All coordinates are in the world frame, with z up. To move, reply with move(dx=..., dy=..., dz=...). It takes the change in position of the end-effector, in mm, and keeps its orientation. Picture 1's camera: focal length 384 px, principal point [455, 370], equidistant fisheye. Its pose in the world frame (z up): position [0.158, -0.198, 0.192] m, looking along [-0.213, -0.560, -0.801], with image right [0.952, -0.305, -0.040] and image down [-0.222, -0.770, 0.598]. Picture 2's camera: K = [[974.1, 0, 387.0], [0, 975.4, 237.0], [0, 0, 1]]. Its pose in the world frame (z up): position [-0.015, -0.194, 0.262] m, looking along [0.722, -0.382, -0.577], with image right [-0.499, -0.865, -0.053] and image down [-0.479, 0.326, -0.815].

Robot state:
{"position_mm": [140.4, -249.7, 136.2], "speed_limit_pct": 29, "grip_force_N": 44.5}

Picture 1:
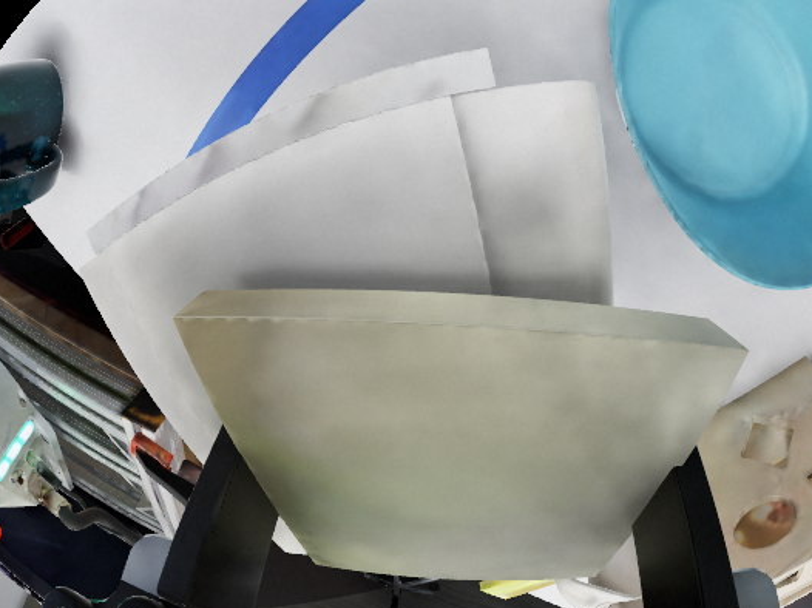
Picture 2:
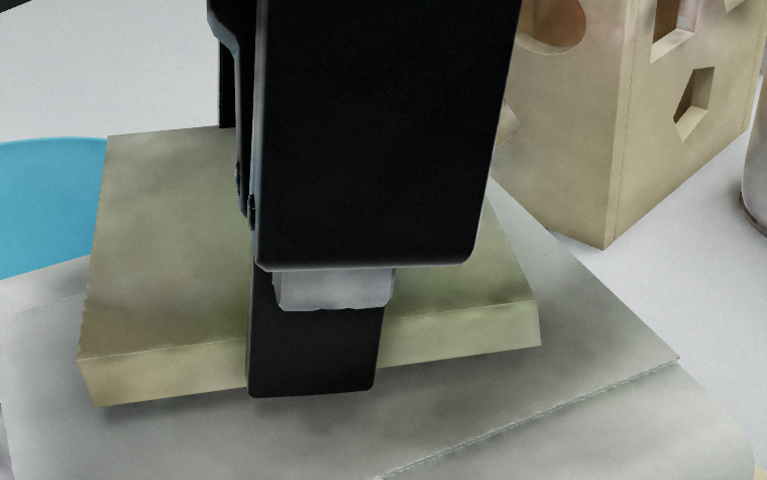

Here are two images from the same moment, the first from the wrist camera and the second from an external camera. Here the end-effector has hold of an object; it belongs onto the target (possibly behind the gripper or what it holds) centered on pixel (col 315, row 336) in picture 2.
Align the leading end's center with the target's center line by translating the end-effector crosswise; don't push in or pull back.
move(dx=-21.9, dy=8.6, dz=0.0)
